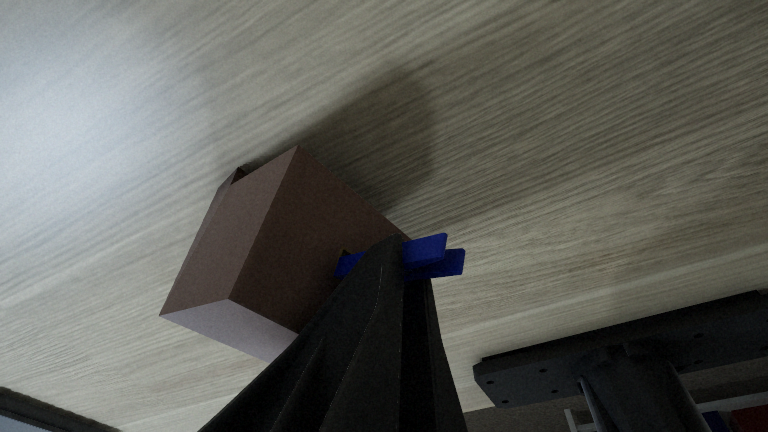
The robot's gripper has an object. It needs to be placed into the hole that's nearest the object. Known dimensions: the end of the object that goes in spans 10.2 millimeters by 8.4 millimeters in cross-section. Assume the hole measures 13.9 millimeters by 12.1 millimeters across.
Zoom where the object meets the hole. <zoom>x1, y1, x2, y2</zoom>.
<zoom>200, 200, 400, 400</zoom>
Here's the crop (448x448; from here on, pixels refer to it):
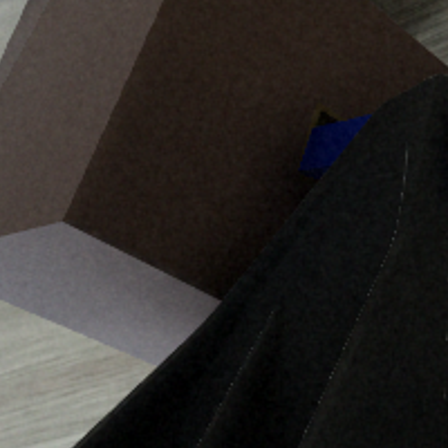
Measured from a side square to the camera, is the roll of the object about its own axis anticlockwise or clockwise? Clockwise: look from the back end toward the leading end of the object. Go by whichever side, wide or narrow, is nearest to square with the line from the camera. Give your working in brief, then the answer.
Across its leading end, its midline runs from (317, 185) to (331, 141)
Square to the camera, that would run from (328, 187) to (320, 138)
So it's rolled about 35° clockwise
Answer: clockwise
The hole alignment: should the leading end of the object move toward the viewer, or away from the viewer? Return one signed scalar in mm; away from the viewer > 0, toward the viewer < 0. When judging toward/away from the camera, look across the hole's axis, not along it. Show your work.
Leading end at (324, 163), hole at (341, 160)
Gap along the axis ≈ 2.9 mm
Pushed straight in, it lands at (312, 166)
Its miss has a component of 30.0 px toward the viewer
Scale that way ≈ 4.55 px/mm
Offset = 30.0 / 4.55 = 6.6 mm
Answer: 6.6
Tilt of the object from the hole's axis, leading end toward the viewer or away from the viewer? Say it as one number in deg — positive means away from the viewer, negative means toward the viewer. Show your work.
Leading end at (324, 163)
10 mm back along its center line: (370, 155)
If it were straight, that would be at (370, 152)
The difference has a component of 1.3 px toward the viewer
At about 4.66 px/mm, that's 1.3 / 4.66 = 0.3 mm
Its back end leans asin(0.3 / 10) = 2° that way, so its leading end points away from the viewer
Answer: 2
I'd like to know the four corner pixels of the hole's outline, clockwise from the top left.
(321, 107), (378, 148), (361, 212), (301, 173)
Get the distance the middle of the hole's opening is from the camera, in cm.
14.7 cm
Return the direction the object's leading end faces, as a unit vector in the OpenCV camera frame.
[-0.73, 0.21, 0.65]
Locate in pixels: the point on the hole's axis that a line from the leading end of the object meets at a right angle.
(354, 157)
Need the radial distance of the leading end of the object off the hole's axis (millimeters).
6.6
